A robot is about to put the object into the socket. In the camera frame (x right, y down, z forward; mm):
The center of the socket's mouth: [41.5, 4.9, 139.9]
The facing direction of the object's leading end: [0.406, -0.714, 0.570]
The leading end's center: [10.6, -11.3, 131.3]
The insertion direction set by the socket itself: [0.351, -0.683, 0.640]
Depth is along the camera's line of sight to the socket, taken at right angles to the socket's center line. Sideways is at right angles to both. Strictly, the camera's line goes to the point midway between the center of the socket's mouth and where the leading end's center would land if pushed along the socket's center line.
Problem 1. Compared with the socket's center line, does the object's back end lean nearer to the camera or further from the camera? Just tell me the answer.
Further

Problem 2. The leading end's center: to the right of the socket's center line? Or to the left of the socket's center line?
Left

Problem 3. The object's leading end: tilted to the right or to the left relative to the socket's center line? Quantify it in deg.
3° right

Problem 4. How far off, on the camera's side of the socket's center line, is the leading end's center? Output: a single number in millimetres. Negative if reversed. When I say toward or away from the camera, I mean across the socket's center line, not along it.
14.4
